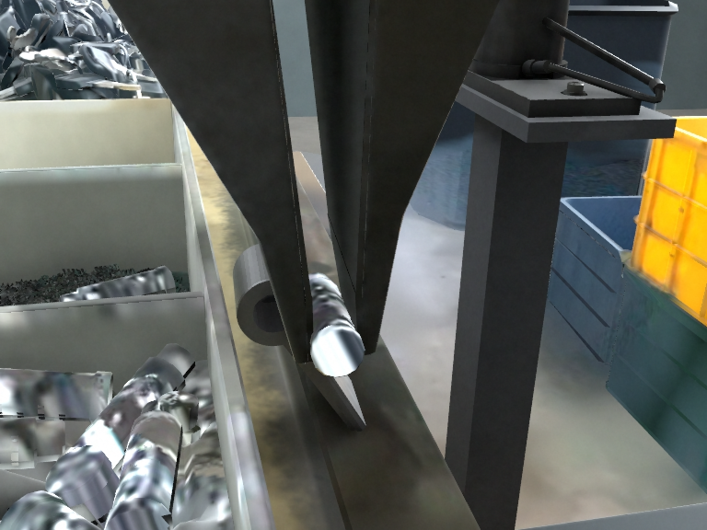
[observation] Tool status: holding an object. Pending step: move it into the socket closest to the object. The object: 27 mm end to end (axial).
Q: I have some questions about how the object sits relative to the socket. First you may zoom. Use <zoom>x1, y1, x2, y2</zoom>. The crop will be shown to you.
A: <zoom>160, 160, 400, 400</zoom>
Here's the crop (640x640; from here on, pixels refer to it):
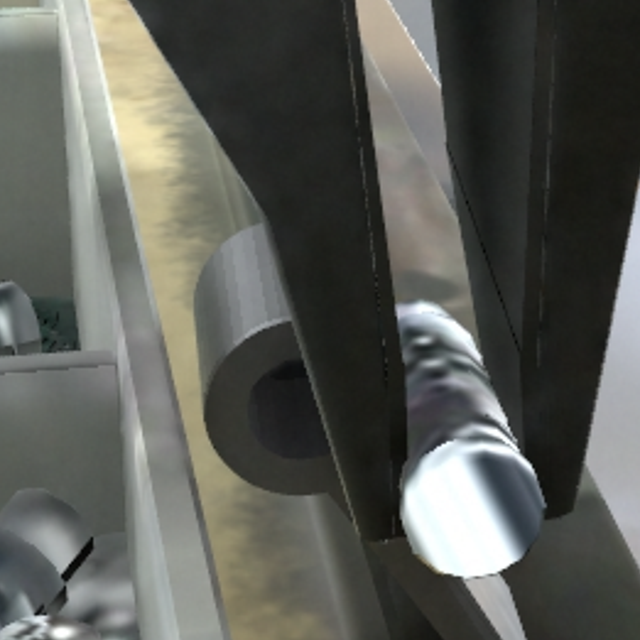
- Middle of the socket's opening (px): (304, 409)
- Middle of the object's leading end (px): (413, 337)
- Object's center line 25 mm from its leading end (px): (470, 503)
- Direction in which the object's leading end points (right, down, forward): [-0.19, -0.38, 0.90]
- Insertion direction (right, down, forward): [-0.18, -0.39, 0.90]
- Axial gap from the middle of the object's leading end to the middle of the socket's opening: 4.6 mm
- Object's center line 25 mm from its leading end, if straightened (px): (467, 507)
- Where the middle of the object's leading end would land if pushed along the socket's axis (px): (404, 311)
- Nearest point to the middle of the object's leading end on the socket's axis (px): (310, 437)
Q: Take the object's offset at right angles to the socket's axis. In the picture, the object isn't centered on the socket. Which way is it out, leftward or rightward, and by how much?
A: Rightward, 9.0 mm
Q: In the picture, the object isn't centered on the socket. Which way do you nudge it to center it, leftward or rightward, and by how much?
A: Leftward, 9.0 mm
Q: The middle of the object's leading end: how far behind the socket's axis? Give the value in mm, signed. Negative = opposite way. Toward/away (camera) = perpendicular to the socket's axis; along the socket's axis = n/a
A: -5.9
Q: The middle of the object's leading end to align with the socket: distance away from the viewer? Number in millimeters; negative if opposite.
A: 5.9
